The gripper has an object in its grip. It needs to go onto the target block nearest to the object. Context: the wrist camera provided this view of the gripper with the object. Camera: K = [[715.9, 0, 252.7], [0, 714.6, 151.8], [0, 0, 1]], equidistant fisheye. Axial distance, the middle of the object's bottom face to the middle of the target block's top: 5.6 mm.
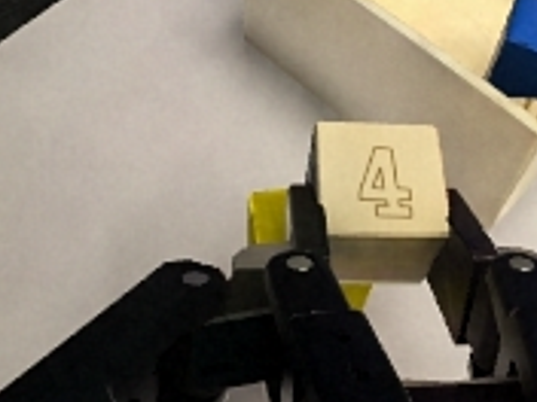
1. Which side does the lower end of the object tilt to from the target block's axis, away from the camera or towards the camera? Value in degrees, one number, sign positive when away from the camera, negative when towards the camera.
2
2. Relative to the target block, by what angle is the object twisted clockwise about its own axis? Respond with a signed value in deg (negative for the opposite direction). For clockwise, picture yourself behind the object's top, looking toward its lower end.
9
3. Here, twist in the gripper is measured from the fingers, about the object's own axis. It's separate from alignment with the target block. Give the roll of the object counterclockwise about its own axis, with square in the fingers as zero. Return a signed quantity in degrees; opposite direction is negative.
0
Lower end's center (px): (362, 232)
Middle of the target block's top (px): (312, 233)
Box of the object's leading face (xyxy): [304, 181, 423, 285]
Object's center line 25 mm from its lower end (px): (379, 183)
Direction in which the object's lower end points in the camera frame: [-0.03, 0.54, 0.84]
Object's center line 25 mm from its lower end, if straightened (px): (379, 180)
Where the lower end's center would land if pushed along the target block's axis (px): (359, 242)
